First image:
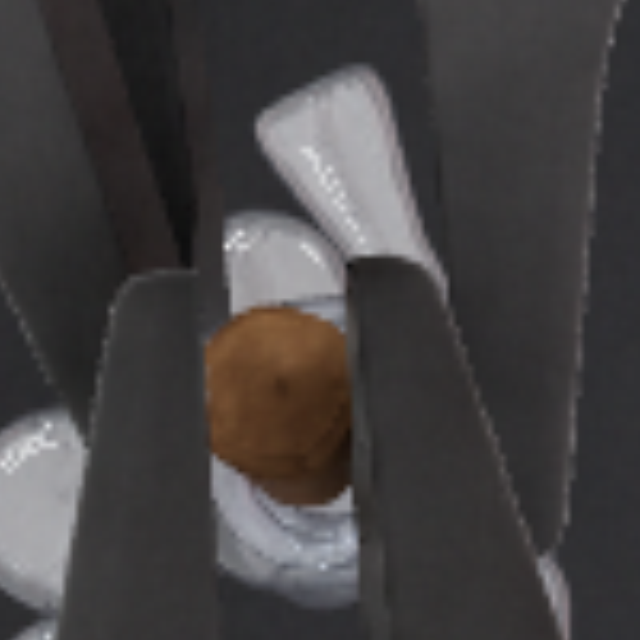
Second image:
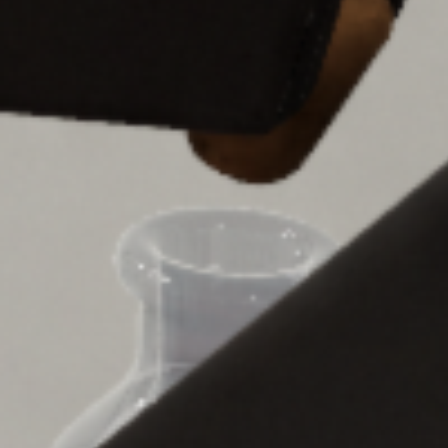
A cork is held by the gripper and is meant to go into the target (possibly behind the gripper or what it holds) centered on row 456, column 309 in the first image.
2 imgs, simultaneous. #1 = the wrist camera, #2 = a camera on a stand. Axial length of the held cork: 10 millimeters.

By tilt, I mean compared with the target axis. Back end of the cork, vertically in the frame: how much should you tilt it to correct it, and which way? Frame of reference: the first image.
18°, down
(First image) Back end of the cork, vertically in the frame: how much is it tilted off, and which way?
18°, up
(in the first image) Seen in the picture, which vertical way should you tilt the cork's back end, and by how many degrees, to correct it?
Down, 18°
